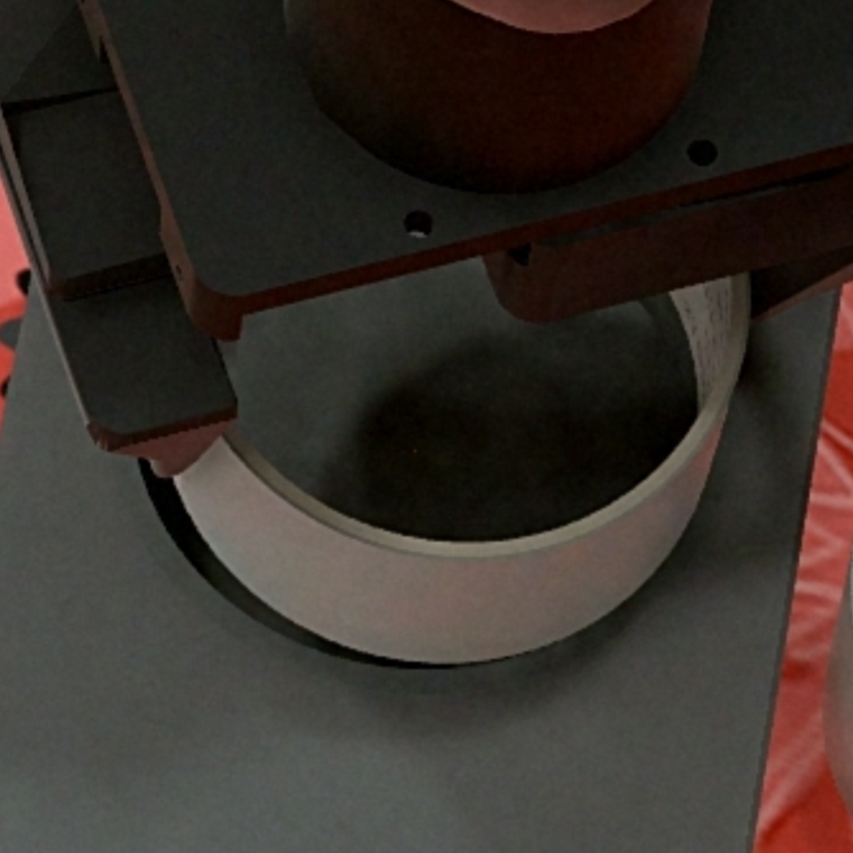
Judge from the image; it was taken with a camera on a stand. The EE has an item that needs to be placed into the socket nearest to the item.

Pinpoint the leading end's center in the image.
[438, 397]
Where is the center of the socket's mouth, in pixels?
[419, 407]
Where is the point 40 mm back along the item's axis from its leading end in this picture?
[458, 299]
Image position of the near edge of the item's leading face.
[409, 660]
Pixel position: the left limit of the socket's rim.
[132, 377]
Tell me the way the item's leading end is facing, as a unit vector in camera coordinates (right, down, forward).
[-0.06, 0.34, 0.94]
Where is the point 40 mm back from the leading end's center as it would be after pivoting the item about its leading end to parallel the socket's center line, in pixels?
[451, 270]
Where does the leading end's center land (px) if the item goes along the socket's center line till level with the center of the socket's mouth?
[433, 445]
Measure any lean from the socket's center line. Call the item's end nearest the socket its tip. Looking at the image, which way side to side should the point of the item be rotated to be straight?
Right
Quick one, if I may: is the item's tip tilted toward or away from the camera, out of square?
Away
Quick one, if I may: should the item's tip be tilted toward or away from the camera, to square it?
Toward
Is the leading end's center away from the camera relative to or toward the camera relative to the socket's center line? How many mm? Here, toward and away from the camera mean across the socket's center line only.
Toward, 6.0 mm
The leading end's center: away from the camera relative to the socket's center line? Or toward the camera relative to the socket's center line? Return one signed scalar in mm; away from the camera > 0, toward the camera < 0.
-6.0
